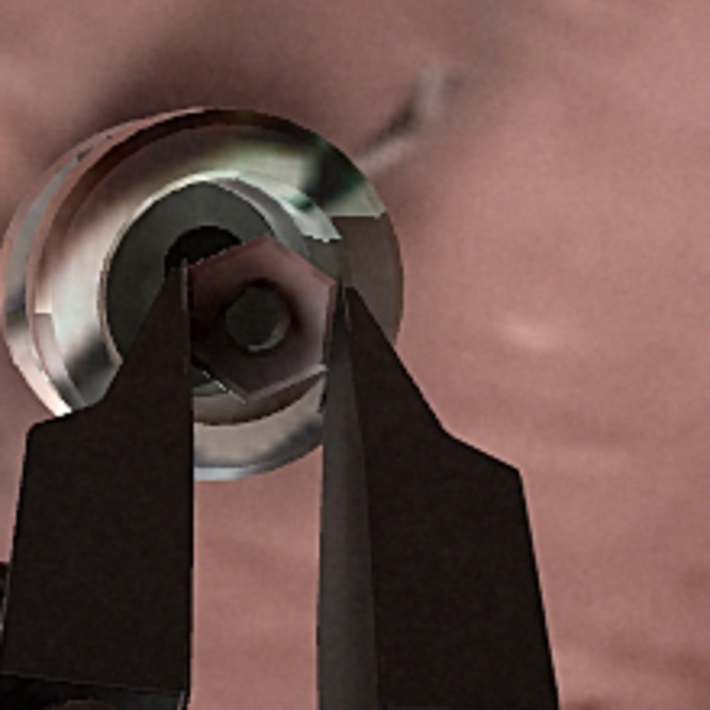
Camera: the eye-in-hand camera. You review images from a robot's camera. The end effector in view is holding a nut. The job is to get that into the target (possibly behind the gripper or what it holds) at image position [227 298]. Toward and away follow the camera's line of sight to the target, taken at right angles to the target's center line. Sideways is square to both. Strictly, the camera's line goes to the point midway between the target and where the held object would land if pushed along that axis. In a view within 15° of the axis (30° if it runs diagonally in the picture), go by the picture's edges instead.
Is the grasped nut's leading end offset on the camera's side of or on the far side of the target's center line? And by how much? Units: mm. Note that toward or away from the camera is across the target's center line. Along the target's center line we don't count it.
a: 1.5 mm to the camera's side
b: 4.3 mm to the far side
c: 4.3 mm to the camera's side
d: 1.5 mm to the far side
d

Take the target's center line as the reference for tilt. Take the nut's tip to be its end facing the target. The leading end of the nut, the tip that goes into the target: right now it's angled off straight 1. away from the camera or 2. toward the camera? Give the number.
1

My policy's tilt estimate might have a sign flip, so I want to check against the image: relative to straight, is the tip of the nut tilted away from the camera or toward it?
The tip is tilted away from the camera.

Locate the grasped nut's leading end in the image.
x=248, y=317

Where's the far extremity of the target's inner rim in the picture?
x=334, y=355

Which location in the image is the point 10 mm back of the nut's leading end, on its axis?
x=258, y=318

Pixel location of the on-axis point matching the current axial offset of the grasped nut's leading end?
x=238, y=304

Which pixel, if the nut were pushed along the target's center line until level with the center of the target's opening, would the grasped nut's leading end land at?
x=237, y=311
